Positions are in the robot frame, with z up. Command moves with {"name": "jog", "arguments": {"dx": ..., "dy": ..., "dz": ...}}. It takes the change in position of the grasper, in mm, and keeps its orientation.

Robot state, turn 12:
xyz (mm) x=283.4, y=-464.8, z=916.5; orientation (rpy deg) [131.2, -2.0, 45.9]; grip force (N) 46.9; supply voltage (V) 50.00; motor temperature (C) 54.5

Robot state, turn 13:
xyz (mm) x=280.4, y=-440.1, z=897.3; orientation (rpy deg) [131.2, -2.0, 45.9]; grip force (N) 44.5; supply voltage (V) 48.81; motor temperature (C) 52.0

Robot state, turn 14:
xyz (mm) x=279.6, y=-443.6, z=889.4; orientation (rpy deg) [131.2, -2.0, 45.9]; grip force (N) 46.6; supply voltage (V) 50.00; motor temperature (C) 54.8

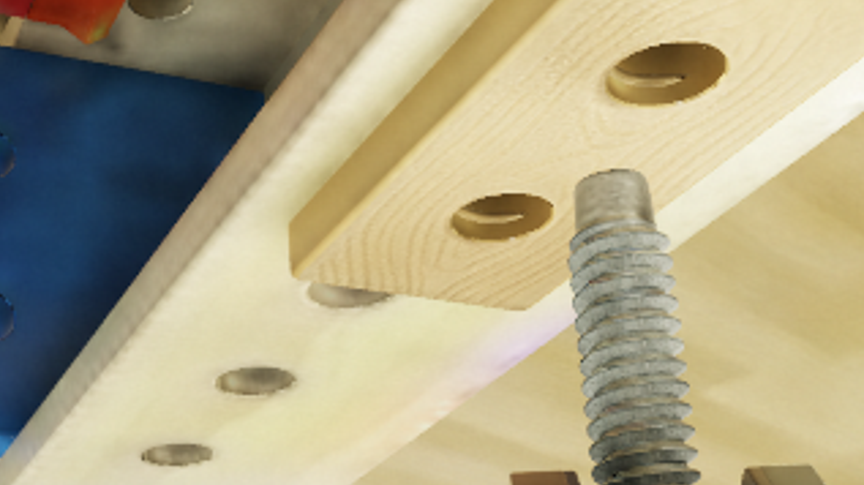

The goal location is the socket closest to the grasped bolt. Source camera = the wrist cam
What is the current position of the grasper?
x=279.6, y=-443.6, z=889.4
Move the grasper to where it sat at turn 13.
{"name": "jog", "arguments": {"dx": 0.8, "dy": 3.5, "dz": 7.9}}
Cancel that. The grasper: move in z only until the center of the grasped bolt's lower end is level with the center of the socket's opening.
{"name": "jog", "arguments": {"dx": 0.0, "dy": 0.0, "dz": -12.4}}
